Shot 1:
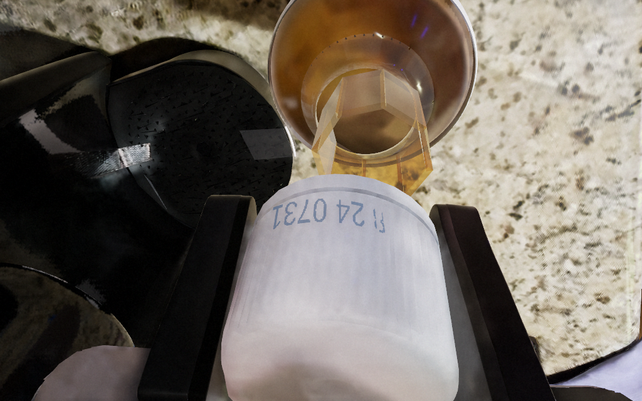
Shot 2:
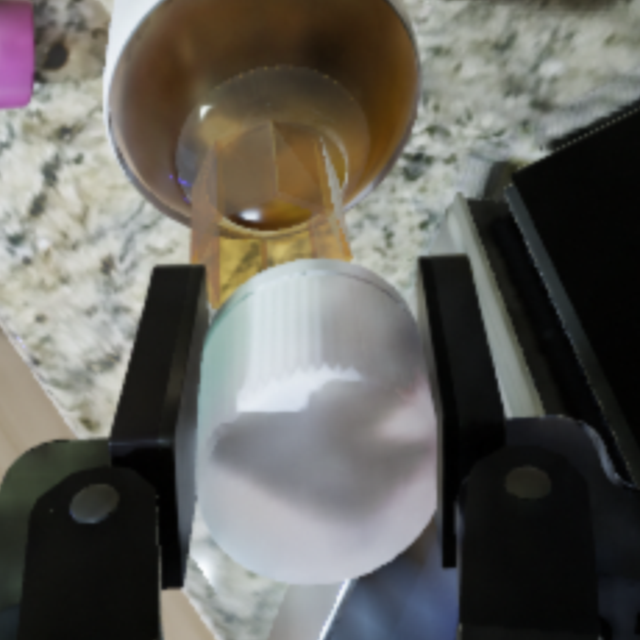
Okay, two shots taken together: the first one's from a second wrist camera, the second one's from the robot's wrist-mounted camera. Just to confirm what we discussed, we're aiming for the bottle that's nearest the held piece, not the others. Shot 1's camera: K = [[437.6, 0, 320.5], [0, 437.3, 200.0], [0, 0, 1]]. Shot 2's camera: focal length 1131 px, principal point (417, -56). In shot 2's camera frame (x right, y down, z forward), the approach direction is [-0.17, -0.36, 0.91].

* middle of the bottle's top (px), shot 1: (371, 160)
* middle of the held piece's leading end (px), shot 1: (343, 248)
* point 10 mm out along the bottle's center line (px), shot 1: (371, 184)
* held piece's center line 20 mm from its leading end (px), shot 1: (334, 359)
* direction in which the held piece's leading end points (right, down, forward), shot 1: [0.10, -0.63, 0.77]
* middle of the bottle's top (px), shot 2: (272, 260)
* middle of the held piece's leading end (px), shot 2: (312, 357)
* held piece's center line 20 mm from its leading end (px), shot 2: (323, 456)
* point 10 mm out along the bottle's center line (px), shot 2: (276, 300)
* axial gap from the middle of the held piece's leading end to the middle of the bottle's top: 26 mm
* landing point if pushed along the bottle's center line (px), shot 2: (297, 242)
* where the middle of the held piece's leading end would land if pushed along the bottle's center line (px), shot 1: (351, 171)

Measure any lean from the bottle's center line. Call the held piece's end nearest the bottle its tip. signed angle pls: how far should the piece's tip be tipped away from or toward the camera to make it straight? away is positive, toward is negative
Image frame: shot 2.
-7°

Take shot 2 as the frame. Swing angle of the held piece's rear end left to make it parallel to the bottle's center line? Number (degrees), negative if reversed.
-1

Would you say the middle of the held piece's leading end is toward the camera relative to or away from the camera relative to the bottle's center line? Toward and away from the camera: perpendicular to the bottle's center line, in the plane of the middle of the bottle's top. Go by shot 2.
toward

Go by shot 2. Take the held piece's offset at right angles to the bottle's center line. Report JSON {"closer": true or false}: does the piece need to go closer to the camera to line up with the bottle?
{"closer": false}
